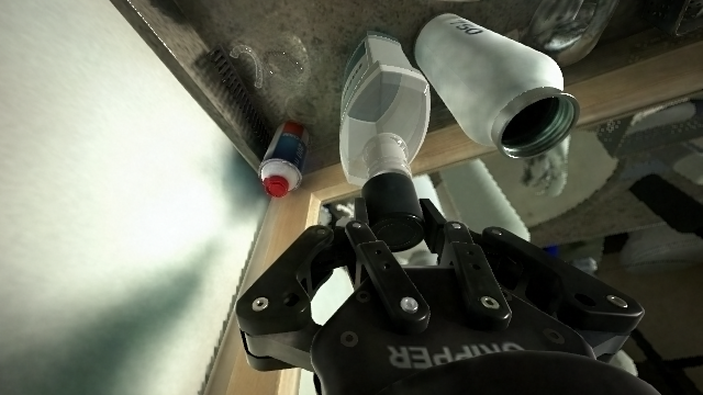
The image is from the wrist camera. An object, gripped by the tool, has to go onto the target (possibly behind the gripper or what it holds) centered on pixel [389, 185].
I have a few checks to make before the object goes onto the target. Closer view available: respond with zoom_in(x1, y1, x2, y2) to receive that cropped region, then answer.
zoom_in(340, 160, 450, 270)
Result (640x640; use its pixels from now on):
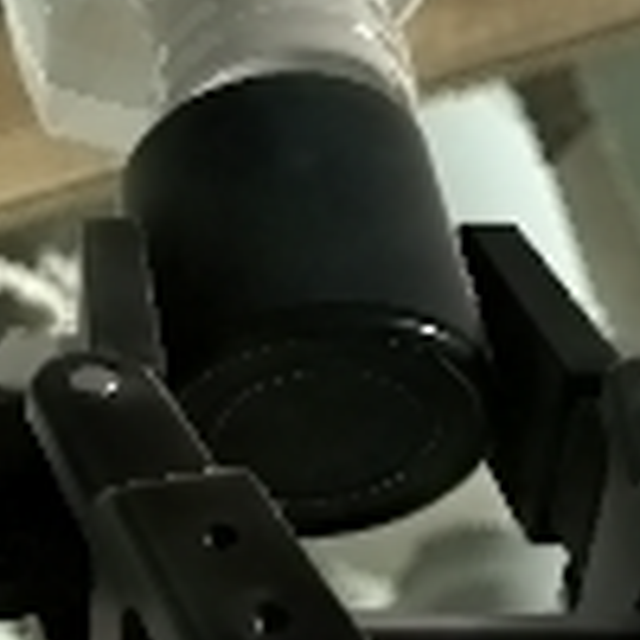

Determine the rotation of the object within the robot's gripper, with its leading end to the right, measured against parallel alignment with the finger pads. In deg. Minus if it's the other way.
0

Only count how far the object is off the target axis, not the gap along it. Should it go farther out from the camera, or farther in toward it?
Farther in toward the camera, 2.0 mm.

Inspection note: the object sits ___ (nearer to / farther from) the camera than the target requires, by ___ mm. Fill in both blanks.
Farther from, 2.0 mm
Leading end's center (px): [273, 192]
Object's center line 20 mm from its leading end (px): [293, 304]
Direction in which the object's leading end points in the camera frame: [-0.01, -0.69, 0.72]
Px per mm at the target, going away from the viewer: 5.5
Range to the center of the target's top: 18.7 cm
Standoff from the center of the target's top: 6.3 mm
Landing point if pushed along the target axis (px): [268, 160]
